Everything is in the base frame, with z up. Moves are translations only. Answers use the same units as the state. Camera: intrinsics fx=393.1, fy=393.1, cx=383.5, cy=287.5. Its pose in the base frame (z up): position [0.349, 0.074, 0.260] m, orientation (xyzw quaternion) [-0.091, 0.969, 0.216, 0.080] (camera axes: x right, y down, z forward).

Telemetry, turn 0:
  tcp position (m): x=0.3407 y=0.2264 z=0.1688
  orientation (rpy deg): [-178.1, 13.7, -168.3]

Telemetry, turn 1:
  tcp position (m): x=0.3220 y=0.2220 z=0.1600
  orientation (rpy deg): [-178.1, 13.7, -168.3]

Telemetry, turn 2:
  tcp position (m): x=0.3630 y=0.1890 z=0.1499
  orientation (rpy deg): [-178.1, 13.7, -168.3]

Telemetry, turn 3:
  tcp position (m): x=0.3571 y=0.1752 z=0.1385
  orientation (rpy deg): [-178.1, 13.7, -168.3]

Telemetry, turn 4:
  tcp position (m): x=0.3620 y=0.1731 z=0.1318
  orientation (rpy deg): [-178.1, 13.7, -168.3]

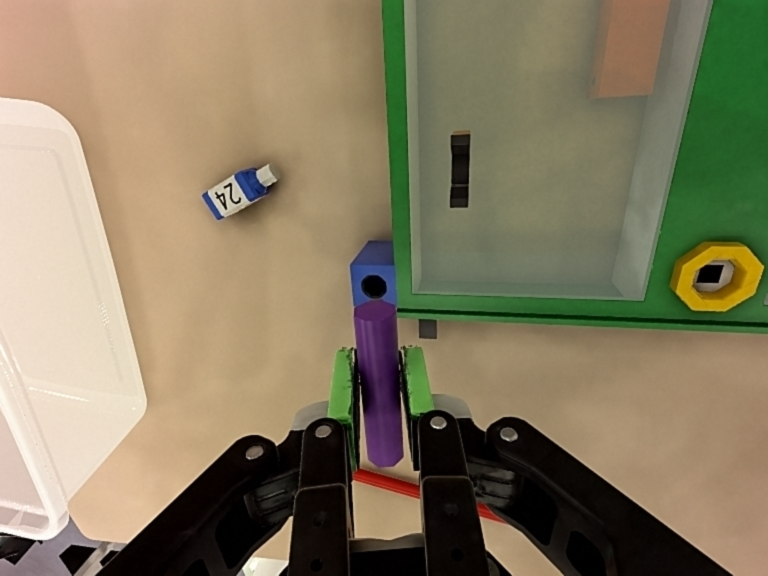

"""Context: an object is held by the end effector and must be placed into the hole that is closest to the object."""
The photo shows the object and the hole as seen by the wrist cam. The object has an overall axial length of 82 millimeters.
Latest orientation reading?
[-178.1, 13.7, -168.3]
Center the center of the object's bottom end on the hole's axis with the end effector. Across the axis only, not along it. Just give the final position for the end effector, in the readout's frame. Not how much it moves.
x=0.3678 y=0.1720 z=0.1318
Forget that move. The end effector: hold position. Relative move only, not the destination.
x=0.0000 y=0.0000 z=0.0000
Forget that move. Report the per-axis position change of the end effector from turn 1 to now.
x=0.0400 y=-0.0489 z=-0.0282
